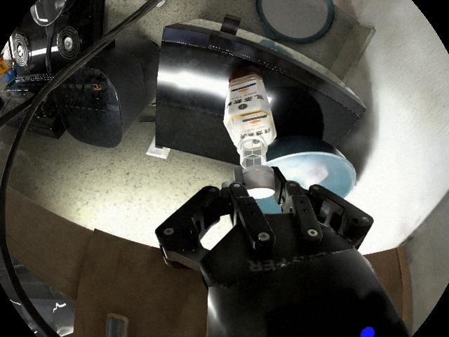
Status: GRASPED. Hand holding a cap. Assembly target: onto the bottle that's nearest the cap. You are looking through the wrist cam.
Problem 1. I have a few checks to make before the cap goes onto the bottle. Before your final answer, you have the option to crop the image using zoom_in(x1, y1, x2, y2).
zoom_in(210, 120, 310, 220)
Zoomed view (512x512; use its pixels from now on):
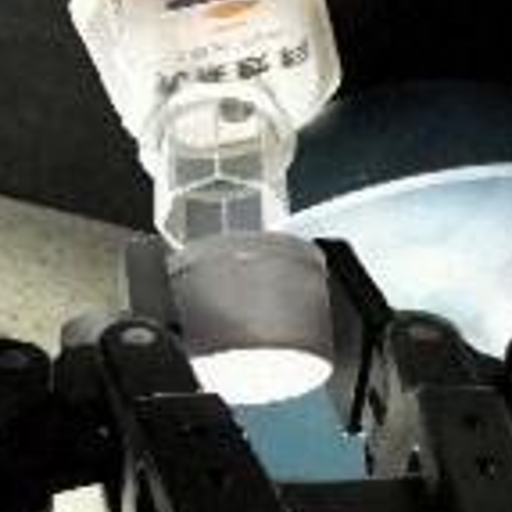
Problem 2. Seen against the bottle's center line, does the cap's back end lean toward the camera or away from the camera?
away
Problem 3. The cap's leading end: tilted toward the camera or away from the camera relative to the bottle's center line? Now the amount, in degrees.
toward, 14°
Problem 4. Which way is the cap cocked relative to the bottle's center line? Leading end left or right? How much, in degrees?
left, 1°
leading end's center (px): x=242, y=267
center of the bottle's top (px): x=222, y=221
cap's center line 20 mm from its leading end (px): x=248, y=369
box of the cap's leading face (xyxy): [157, 229, 325, 299]
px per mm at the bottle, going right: 5.1
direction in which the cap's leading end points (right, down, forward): [0.01, -0.90, 0.43]
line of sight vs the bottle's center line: 49°
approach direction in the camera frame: [0.07, -0.77, 0.63]
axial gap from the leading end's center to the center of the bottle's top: 11.5 mm
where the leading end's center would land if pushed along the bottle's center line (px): x=239, y=220
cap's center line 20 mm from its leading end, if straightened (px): x=246, y=358
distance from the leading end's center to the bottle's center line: 3.3 mm
